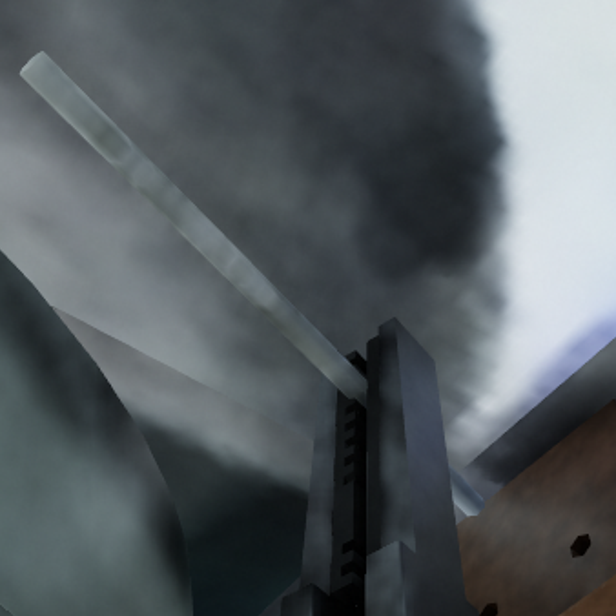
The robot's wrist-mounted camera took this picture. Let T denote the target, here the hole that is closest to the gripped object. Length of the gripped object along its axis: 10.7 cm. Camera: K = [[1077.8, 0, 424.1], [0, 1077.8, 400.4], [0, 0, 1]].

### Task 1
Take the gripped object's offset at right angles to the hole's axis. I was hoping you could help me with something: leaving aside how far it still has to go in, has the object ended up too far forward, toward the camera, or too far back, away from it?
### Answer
back
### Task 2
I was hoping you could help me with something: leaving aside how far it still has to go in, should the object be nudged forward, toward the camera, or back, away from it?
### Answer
forward
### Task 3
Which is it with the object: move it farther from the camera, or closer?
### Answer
Move it closer to the camera, 5 mm.
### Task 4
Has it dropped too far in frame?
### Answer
Yes
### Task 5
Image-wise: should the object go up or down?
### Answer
Up
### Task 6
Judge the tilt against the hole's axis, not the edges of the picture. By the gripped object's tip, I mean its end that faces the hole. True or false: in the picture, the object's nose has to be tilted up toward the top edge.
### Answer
True
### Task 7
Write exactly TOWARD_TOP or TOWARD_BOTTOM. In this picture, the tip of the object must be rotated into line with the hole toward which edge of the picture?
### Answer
TOWARD_TOP
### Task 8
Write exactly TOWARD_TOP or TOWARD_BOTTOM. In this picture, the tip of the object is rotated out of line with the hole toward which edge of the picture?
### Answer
TOWARD_BOTTOM
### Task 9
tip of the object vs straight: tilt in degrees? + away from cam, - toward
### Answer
+7.3°
